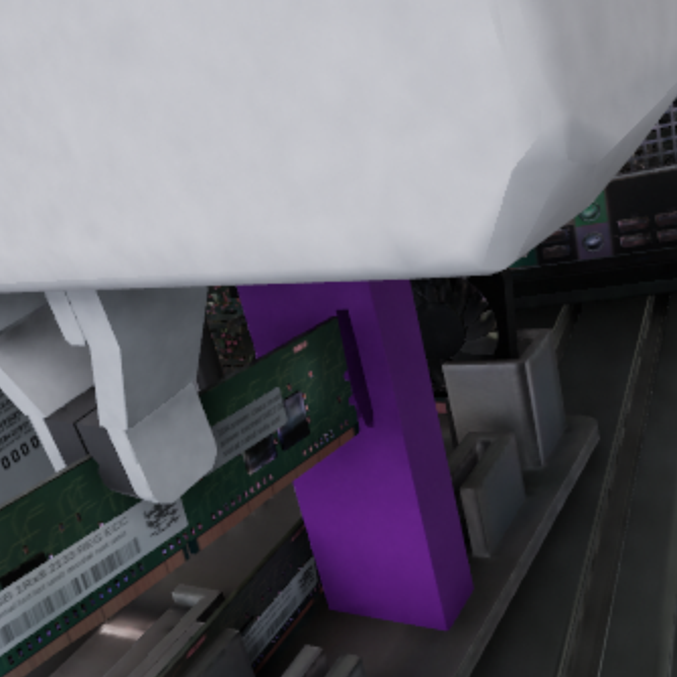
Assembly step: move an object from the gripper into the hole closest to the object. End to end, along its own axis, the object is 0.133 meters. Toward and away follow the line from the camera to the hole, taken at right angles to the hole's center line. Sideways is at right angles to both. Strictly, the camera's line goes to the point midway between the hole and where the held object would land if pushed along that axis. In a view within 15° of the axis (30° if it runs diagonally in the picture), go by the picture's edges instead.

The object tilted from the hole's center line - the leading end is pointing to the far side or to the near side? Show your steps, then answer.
Leading end at (346, 375)
50 mm back along its center line: (207, 465)
If it were straight, that would be at (235, 479)
The difference has a component of 12.4 px to the far side
At about 3.15 px/mm, that's 12.4 / 3.15 = 3.9 mm
Its rear end leans asin(3.9 / 50) = 4° that way, so its leading end points to the near side
Answer: near side
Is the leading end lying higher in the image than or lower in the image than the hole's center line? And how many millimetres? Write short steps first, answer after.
Leading end at (346, 375), hole at (355, 369)
Gap along the axis ≈ 4.1 mm
Pushed straight in, it lands at (354, 368)
Its miss has a component of 1.6 px toward the top of the picture
Scale that way ≈ 4.02 px/mm
Offset = 1.6 / 4.02 = 0.4 mm
Answer: higher, 0.4 mm
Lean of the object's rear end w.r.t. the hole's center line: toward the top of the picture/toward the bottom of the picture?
up
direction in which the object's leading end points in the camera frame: [0.68, -0.41, 0.60]
